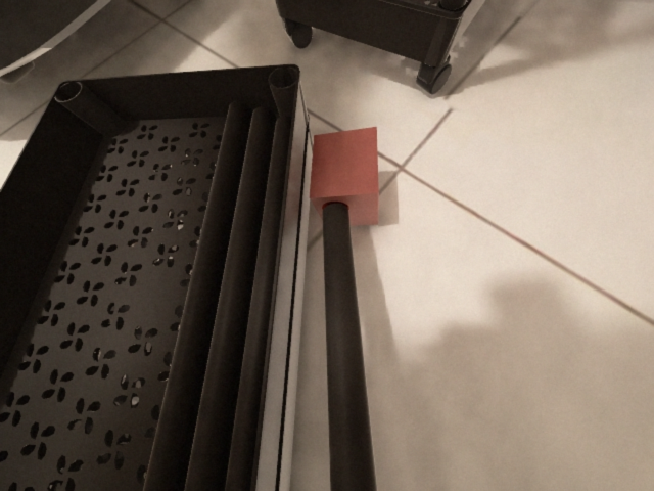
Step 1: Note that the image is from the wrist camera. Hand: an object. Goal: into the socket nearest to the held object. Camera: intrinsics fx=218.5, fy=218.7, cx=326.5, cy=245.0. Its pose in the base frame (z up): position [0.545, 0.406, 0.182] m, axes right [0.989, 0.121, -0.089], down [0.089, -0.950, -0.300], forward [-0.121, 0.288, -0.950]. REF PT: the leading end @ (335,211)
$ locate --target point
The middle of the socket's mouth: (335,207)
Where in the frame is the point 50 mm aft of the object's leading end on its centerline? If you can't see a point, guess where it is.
(339,278)
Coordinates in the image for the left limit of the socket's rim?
(321,207)
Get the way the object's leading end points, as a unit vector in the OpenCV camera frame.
[-0.03, -0.87, 0.49]
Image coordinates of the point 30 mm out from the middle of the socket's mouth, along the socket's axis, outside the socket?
(334,246)
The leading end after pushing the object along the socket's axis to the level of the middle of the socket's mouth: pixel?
(335,205)
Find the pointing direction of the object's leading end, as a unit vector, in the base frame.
[-0.17, 0.97, -0.20]
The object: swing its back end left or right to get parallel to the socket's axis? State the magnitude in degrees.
left, 4.7°
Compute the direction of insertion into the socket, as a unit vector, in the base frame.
[-0.08, 1.00, 0.00]
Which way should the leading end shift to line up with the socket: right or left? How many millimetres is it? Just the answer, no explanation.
0 mm
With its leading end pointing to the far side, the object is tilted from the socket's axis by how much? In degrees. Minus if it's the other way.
11.9
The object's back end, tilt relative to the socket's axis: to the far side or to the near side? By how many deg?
near side, 11.9°
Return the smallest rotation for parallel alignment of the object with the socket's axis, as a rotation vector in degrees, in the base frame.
[11, 1, -6]
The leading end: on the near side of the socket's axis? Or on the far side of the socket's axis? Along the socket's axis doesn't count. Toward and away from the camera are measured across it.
near side
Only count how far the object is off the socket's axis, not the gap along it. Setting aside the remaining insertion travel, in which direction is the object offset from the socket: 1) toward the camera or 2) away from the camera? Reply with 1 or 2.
1
